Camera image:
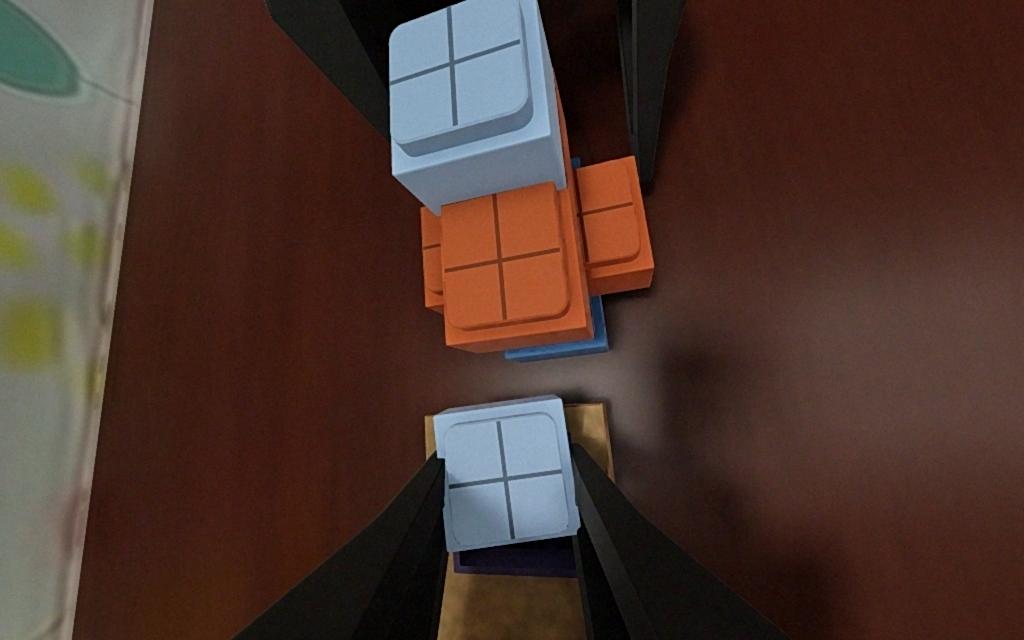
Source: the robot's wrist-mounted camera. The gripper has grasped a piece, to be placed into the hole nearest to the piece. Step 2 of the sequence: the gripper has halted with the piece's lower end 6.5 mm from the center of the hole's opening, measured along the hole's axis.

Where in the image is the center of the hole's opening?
[511, 502]
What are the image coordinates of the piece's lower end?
[507, 457]
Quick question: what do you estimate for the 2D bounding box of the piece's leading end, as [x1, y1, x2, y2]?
[446, 394, 570, 522]
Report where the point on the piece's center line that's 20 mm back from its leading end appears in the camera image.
[505, 474]
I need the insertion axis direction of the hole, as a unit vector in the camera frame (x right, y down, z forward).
[0.27, 0.17, 0.95]
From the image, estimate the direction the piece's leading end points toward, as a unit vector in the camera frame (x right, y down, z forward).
[0.01, 0.14, 0.99]
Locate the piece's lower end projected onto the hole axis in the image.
[505, 509]
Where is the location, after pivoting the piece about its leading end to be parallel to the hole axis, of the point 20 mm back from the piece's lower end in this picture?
[483, 470]
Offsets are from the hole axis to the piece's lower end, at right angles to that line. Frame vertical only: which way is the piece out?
Toward the top
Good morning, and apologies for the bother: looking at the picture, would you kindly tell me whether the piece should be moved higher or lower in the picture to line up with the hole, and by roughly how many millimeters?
Lower, by 14.0 mm
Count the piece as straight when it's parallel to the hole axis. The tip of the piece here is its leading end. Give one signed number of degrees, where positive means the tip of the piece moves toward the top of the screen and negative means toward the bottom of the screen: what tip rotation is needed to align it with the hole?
-2
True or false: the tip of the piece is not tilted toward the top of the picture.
False
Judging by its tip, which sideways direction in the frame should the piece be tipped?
Right
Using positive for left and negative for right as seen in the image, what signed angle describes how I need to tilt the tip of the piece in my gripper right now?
-16°
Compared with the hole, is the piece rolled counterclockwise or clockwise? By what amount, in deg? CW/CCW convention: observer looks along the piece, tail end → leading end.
counterclockwise, 3°
